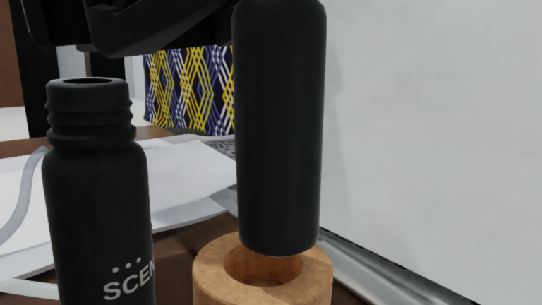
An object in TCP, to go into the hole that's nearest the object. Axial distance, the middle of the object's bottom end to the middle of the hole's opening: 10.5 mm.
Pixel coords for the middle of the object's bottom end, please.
(278, 238)
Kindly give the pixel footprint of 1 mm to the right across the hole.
3.2
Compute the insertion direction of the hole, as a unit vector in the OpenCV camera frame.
[-0.03, 0.96, 0.29]
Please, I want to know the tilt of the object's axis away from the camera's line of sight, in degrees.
59.3
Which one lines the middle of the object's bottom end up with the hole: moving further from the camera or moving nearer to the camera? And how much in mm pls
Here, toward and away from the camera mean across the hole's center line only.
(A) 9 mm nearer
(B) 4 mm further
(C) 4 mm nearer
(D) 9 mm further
B
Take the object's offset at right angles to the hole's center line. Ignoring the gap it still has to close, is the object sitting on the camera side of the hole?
Yes
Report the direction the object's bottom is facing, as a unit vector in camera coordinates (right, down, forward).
[0.00, 0.95, 0.31]
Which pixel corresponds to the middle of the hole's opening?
(263, 261)
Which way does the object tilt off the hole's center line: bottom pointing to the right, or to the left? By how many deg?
2.2° right
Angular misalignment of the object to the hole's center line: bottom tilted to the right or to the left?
right
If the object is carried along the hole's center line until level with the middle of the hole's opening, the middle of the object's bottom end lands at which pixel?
(277, 269)
